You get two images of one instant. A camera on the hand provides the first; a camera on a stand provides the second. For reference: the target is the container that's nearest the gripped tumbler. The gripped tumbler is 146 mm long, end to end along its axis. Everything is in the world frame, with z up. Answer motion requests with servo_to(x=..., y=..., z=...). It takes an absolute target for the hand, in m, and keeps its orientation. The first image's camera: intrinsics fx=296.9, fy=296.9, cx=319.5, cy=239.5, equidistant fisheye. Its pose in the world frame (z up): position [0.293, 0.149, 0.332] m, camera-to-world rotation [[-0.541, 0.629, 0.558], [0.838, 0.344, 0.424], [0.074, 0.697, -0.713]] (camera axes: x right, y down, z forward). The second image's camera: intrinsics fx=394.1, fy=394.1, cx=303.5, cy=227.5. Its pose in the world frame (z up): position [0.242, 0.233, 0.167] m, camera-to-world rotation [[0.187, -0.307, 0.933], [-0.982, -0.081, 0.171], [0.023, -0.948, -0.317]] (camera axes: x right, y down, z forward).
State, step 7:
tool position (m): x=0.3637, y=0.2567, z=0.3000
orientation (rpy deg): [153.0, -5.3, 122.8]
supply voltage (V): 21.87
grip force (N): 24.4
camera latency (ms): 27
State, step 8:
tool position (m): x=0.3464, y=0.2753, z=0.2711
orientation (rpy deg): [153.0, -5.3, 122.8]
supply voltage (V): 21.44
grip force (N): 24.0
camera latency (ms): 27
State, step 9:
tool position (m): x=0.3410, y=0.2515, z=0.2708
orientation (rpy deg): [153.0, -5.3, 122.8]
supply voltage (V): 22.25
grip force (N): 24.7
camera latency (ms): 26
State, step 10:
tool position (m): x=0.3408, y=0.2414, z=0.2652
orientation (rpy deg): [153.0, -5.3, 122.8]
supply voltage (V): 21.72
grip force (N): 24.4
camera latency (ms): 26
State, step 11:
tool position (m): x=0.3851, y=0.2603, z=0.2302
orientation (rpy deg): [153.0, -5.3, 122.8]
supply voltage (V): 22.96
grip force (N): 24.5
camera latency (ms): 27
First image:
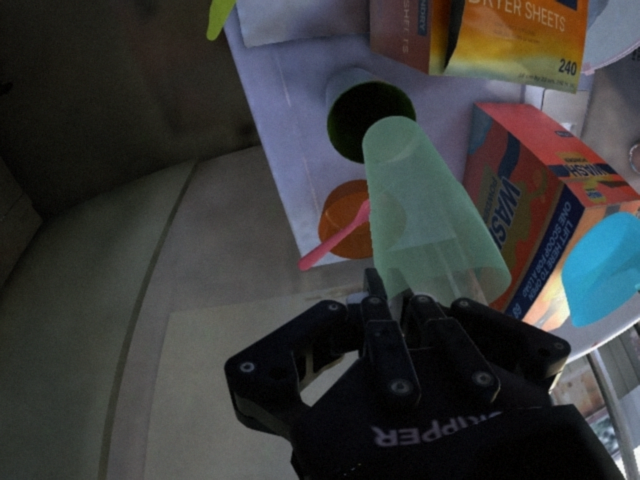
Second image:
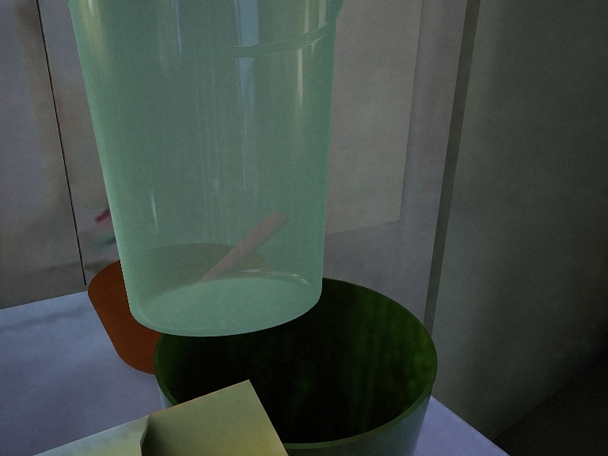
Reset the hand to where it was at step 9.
servo_to(x=0.3410, y=0.2515, z=0.2708)
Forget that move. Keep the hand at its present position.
servo_to(x=0.3851, y=0.2603, z=0.2302)
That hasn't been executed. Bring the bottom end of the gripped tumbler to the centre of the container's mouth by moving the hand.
servo_to(x=0.3845, y=0.2403, z=0.2221)
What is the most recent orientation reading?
[153.0, -5.3, 122.8]
